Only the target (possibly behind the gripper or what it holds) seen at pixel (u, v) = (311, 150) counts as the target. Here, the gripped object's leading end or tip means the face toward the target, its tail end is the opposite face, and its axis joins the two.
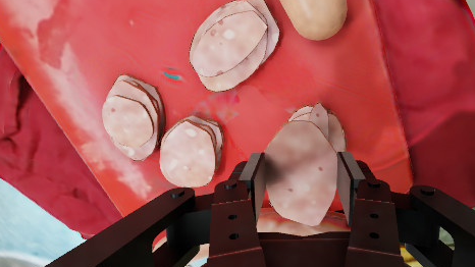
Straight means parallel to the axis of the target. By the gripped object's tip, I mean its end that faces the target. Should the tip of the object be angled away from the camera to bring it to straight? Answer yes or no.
no

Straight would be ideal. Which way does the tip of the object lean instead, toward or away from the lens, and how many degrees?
Away from the lens, 8°

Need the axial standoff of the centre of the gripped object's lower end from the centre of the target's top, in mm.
44.1

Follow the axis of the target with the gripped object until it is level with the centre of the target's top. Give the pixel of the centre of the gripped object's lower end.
(307, 138)

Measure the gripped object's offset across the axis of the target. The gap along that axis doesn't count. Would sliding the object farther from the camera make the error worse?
No

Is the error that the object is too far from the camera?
No

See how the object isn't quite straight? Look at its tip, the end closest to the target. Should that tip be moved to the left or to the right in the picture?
Right

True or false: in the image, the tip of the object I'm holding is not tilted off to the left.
False

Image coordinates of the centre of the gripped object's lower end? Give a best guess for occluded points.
(300, 174)

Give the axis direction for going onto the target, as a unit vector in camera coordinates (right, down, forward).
[0.11, -0.39, 0.92]

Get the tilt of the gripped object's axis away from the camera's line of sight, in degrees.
27

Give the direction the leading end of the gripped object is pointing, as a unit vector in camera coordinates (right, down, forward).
[-0.01, -0.27, 0.96]
